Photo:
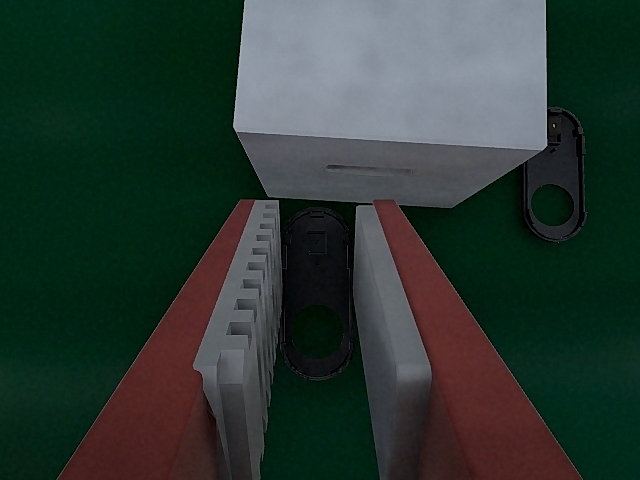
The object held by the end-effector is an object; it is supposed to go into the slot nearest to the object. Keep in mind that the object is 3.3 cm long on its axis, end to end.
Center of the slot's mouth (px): (368,171)
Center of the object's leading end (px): (316,206)
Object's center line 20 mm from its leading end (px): (317,311)
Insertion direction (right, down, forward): [0.06, -0.99, 0.13]
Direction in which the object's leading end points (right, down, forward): [0.00, -0.99, 0.10]
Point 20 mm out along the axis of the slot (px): (363,285)
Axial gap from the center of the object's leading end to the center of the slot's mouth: 5.2 mm
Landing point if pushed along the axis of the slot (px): (318,180)
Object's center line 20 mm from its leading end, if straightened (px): (310,311)
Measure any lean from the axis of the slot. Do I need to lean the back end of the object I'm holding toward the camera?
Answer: Yes.
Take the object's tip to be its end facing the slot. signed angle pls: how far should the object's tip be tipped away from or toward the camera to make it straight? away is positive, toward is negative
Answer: +2°
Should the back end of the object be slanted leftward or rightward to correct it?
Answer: It should be slanted leftward.
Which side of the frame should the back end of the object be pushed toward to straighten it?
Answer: Left
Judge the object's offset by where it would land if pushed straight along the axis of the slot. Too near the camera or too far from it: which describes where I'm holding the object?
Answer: Too far from it.
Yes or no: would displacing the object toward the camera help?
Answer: Yes
